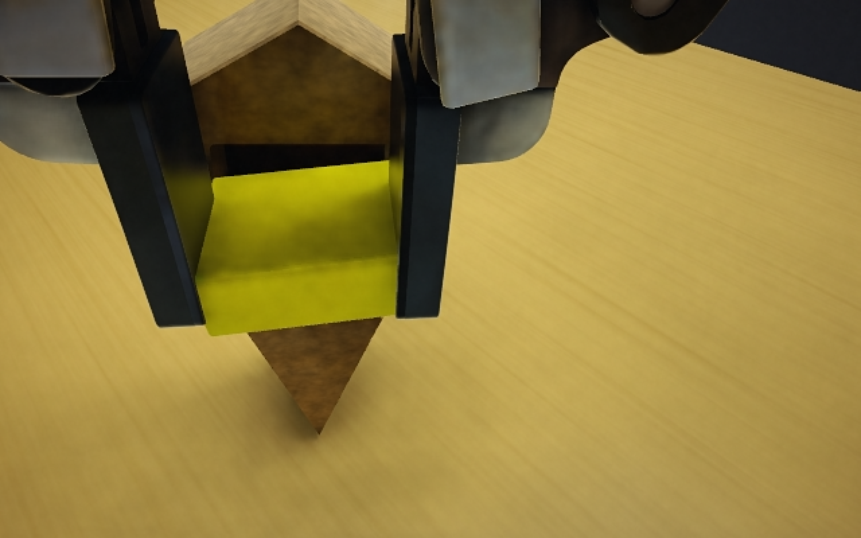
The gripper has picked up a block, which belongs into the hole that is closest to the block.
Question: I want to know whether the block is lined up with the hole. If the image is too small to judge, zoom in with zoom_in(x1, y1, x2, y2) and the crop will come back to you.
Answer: zoom_in(190, 80, 540, 430)
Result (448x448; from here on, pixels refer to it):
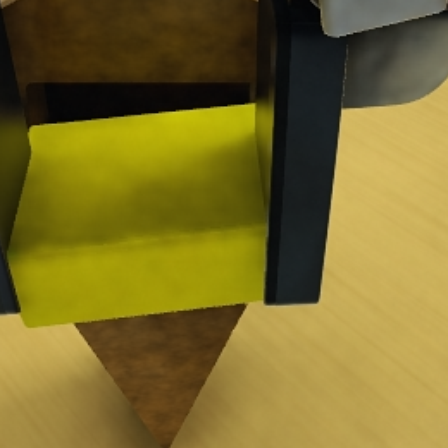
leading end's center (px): (153, 149)
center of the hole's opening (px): (149, 125)
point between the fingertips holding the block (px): (149, 260)
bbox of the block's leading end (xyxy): [28, 100, 268, 195]
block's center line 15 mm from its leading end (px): (150, 215)
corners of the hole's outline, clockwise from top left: (24, 82), (263, 82), (259, 163), (37, 168)
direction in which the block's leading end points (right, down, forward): [-0.13, -0.66, 0.74]
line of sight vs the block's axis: 34°
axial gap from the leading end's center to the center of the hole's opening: 5.4 mm
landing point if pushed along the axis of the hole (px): (153, 131)

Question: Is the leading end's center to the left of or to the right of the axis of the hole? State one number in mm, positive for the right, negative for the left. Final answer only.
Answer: +0.6

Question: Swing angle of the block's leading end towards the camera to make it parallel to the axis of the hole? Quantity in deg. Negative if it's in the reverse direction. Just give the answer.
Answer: -4

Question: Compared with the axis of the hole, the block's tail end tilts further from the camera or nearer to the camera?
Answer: further

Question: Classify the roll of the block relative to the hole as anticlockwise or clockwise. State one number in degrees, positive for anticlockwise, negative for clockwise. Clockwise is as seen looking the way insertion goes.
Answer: +7

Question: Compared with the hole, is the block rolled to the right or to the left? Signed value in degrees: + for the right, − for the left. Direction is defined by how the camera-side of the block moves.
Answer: -7

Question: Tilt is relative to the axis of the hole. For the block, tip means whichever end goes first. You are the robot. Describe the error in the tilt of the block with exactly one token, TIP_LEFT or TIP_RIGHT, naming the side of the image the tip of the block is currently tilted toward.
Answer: TIP_RIGHT

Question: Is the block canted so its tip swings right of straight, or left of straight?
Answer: Right

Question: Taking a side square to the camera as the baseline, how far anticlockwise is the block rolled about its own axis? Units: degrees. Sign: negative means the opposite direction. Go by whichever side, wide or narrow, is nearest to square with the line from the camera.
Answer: +12

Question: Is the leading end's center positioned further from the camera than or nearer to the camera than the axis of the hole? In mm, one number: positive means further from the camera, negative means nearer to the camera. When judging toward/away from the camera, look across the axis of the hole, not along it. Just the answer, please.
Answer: +0.8

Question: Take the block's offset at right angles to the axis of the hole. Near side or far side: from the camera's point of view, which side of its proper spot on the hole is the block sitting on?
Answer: Far side

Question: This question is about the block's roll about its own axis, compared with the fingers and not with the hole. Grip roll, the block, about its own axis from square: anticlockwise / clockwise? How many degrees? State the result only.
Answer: 6° anticlockwise
